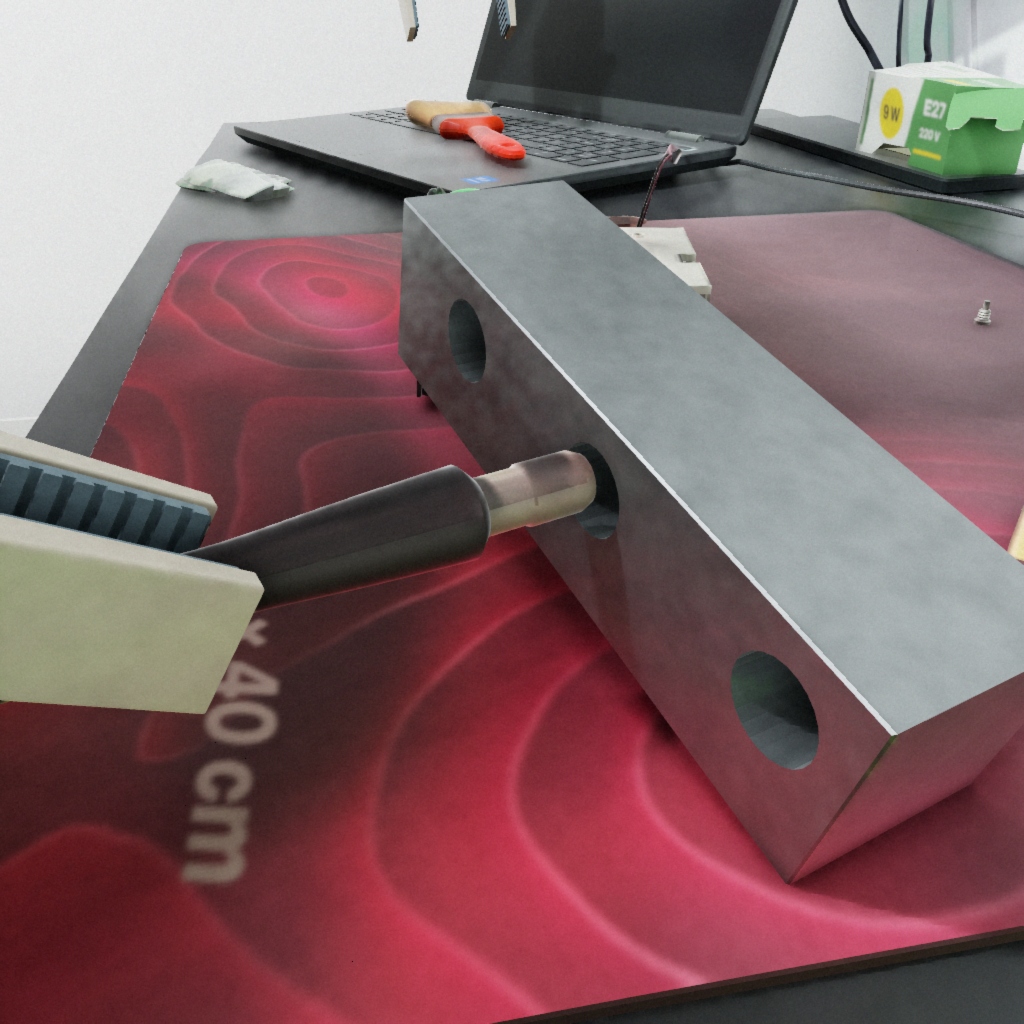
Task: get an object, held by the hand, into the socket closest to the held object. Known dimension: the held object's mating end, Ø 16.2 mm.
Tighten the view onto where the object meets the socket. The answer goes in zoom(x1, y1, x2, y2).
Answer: zoom(300, 340, 690, 730)
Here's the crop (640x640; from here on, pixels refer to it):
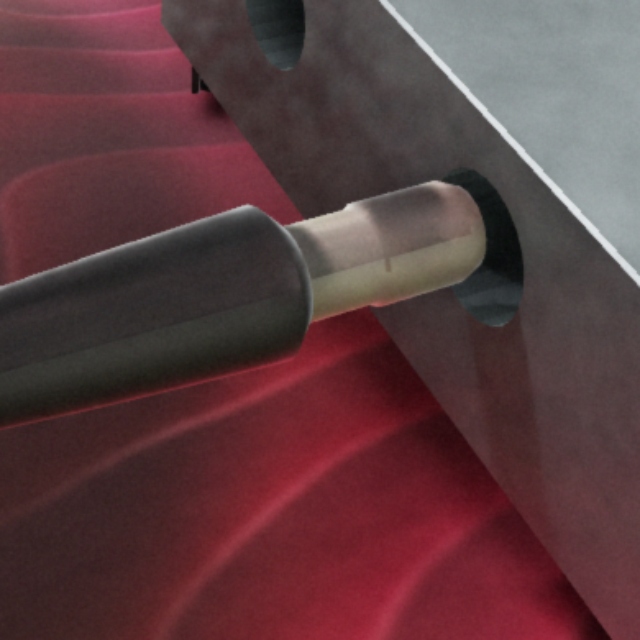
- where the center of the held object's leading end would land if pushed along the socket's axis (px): [477, 223]
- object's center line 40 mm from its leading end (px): [110, 325]
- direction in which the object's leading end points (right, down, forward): [0.88, -0.25, 0.41]
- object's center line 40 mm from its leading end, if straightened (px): [110, 323]
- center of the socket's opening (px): [476, 247]
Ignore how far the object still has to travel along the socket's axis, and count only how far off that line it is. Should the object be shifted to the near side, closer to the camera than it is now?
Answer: No
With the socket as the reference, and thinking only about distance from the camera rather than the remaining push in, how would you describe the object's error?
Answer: Closer to the camera than the target
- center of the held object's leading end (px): [462, 227]
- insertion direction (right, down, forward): [0.88, -0.25, 0.42]
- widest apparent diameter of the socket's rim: 164 px
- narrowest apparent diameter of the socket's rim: 81 px
